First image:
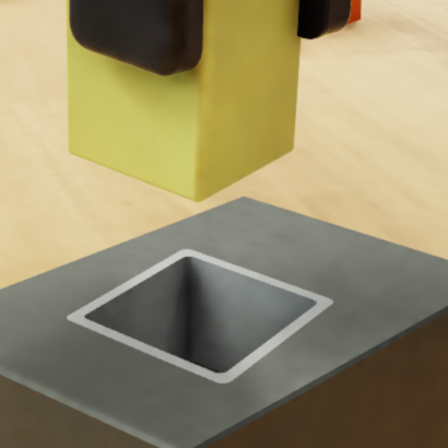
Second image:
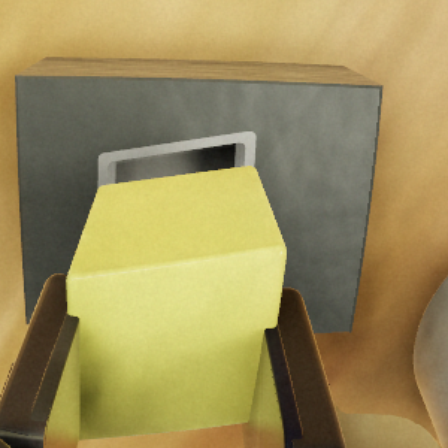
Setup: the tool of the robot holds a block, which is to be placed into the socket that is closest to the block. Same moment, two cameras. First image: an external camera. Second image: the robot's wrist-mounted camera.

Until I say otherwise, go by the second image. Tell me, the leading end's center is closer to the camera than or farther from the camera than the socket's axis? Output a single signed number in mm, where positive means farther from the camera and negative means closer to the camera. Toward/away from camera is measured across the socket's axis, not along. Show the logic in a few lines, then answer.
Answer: The second image: leading end at [174, 246], socket at [174, 217]
The first image: leading end at [183, 153], socket at [203, 309]
Let g be the gap along the axis, d the offset away from the second image's camera, and s the offset to the right in the second image
s ≈ 0.1 mm
In the second image it looks 5.2 mm out along the axis: 0.35 g + 0.94 d = 5.2
In the first image it looks 24.3 mm out along the axis: 0.91 g - 0.28 d + 0.31 s = 24.3
Solving: g = 25.5 mm, d = -3.9 mm
Final answer: -3.9
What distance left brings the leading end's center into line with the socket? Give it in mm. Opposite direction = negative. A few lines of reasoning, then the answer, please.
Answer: Leading end at [174, 246], socket at [174, 217]
Gap along the axis ≈ 25.5 mm
Pushed straight in, it lands at [174, 200]
Its miss has a component of 0.5 px right
Scale that way ≈ 4.56 px/mm
Offset = 0.5 / 4.56 = 0.1 mm
Final answer: 0.1
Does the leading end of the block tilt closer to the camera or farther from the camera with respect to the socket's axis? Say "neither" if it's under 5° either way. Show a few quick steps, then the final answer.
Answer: If it were straight, the block would be seen about 23° from end-on
It's seen about 26° from end-on
Its tail end leans 26 - 23 = 3° farther from the camera, so its leading end points closer to the camera
Final answer: neither
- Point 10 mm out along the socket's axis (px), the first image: [202, 251]
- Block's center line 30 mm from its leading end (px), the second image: [172, 340]
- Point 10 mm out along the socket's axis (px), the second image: [173, 235]
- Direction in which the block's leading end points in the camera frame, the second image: [0.06, -0.30, 0.95]
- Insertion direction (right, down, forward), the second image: [0.06, -0.26, 0.97]
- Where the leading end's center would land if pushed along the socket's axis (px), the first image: [184, 302]
